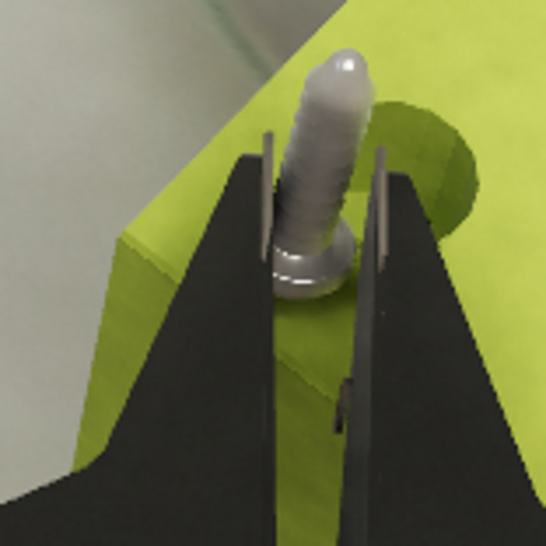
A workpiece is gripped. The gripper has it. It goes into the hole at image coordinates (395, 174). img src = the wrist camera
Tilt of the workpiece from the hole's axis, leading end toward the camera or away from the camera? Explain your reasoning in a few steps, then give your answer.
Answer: Leading end at (288, 265)
10 mm back along its center line: (329, 125)
If it were straight, that would be at (316, 162)
The difference has a component of 42.5 px away from the camera
At about 18.23 px/mm, that's 42.5 / 18.23 = 2.3 mm
Its rear end leans asin(2.3 / 10) = 13° that way, so its leading end points toward the camera
Final answer: Toward
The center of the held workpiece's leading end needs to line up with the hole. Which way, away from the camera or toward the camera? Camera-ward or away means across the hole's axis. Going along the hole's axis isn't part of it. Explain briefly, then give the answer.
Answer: Leading end at (288, 265), hole at (395, 174)
Gap along the axis ≈ 1.8 mm
Pushed straight in, it lands at (283, 283)
Its miss has a component of 136.0 px toward the camera
Scale that way ≈ 17.41 px/mm
Offset = 136.0 / 17.41 = 7.8 mm
Final answer: Away
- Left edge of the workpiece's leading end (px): (228, 247)
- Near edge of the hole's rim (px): (374, 245)
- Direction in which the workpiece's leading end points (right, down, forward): [-0.21, 0.68, 0.70]
